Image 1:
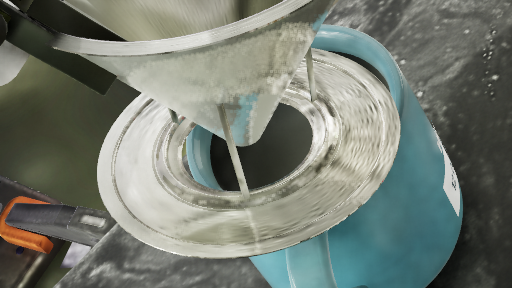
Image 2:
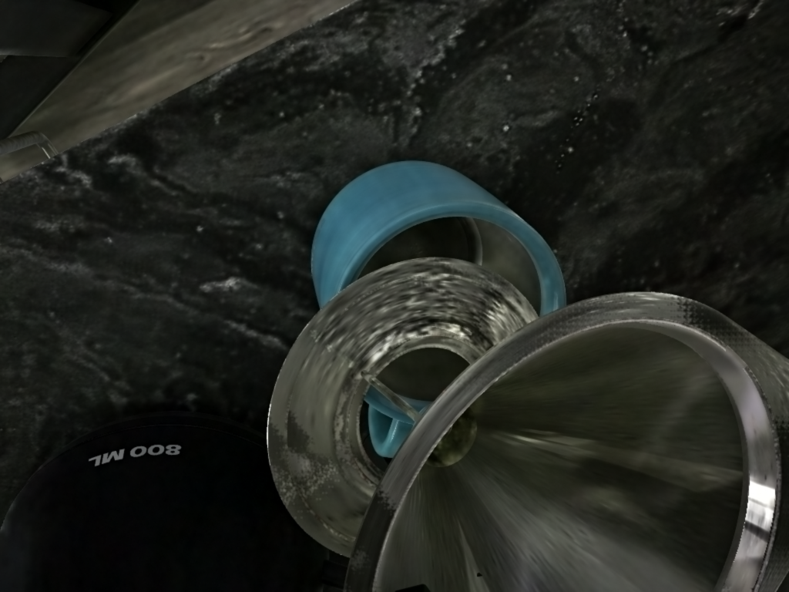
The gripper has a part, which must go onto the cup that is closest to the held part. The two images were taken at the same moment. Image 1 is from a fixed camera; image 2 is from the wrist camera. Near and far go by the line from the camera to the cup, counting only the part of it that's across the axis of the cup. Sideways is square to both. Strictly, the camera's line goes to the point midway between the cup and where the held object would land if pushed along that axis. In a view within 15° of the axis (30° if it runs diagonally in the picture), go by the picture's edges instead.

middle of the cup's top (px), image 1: (290,114)
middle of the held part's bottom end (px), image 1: (247,145)
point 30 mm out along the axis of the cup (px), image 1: (257,62)
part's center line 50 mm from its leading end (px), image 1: (214,21)
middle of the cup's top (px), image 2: (452,322)
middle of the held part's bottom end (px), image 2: (422,413)
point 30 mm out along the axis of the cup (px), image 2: (479,360)
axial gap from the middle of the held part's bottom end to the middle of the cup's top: 20 mm
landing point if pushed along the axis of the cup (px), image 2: (410,383)
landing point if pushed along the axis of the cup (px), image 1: (270,177)

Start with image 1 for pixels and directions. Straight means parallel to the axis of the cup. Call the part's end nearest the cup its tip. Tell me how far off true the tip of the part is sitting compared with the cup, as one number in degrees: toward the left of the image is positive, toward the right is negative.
15°

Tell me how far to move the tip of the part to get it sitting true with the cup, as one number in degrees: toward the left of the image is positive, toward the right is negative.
-15°

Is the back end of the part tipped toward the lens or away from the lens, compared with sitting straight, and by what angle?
Away from the lens, 6°

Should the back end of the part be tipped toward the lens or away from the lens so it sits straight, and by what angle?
Toward the lens, 6°

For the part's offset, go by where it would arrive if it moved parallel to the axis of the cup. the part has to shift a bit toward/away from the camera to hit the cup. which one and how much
away, 19 mm

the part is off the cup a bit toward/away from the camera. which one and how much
toward, 19 mm
